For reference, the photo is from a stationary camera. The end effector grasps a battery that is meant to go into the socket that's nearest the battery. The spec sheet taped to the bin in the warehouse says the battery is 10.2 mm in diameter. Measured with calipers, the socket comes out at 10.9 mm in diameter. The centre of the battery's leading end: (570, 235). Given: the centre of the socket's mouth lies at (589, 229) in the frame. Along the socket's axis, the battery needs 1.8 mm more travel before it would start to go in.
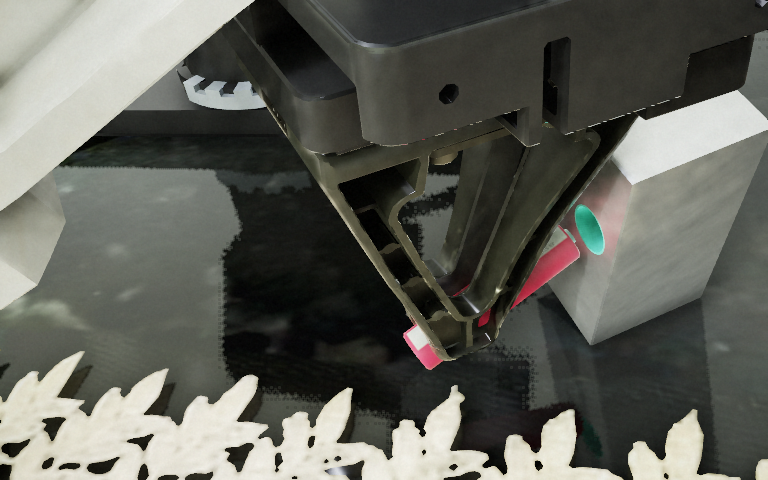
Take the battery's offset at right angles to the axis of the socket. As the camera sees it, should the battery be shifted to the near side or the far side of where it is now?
the near side
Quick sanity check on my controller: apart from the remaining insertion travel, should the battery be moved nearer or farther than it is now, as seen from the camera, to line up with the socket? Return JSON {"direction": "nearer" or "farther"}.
{"direction": "nearer"}
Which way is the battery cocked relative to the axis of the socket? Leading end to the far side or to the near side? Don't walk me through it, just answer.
near side
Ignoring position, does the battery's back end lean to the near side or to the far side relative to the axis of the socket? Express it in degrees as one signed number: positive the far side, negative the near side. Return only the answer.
+13
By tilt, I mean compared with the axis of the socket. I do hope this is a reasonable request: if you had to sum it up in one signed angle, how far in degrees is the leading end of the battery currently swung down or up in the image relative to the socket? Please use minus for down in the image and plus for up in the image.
+15°
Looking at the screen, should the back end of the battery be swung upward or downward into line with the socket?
upward
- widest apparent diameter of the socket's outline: 50 px
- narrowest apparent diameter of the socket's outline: 21 px
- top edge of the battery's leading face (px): (556, 217)
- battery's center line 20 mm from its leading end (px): (500, 288)
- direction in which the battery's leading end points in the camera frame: [0.80, -0.61, -0.01]
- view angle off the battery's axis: 81 degrees
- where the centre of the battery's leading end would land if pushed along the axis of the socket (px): (577, 232)
